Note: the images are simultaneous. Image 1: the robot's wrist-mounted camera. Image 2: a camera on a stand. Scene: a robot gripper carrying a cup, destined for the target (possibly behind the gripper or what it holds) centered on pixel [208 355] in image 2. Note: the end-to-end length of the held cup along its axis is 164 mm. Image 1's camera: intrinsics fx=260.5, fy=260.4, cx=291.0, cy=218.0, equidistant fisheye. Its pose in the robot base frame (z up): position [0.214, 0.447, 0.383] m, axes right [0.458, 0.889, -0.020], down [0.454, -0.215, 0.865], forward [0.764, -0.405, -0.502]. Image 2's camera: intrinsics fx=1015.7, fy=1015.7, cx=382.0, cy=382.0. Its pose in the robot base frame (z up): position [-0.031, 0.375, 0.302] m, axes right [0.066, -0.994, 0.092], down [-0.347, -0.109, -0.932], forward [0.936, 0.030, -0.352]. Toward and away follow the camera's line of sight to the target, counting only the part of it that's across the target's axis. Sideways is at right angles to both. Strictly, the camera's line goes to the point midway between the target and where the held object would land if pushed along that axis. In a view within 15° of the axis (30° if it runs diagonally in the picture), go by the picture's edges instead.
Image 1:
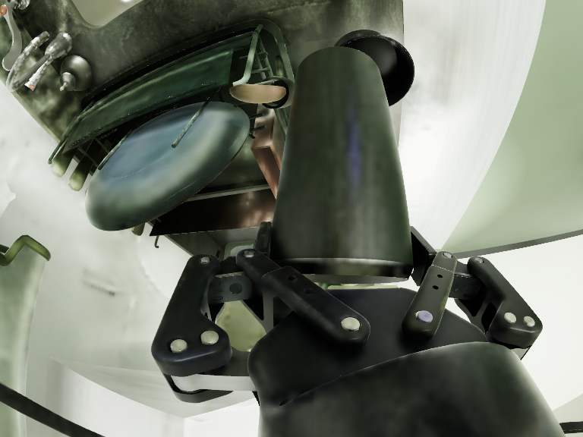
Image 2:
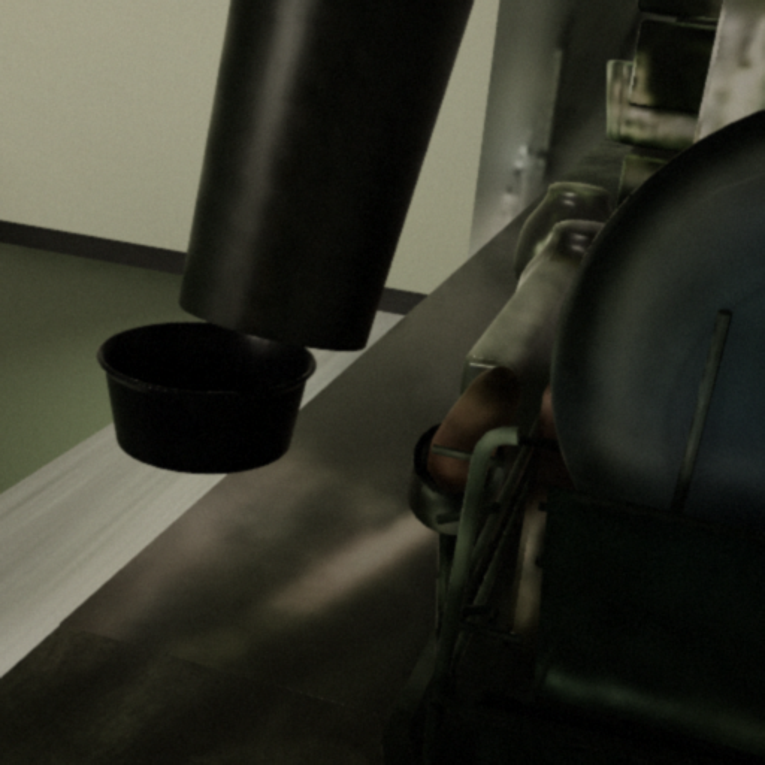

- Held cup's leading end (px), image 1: [338, 79]
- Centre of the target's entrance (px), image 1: [371, 76]
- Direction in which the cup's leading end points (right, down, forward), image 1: [0.06, -0.95, 0.30]
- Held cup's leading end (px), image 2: [273, 324]
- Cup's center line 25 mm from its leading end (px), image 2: [288, 259]
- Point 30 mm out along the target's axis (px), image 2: [211, 282]
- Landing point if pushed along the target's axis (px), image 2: [269, 380]
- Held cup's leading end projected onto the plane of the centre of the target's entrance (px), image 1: [335, 68]
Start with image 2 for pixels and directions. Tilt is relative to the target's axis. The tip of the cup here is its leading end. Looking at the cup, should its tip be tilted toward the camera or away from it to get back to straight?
away
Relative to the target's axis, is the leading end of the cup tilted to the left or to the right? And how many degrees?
10 deg left
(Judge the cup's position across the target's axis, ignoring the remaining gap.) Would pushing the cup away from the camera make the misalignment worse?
No
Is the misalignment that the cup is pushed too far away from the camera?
No
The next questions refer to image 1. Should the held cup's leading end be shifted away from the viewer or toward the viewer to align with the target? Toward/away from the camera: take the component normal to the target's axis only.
Away
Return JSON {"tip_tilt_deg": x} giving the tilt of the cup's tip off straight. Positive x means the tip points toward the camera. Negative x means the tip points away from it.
{"tip_tilt_deg": 10}
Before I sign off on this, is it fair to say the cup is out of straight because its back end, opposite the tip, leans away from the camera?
Yes
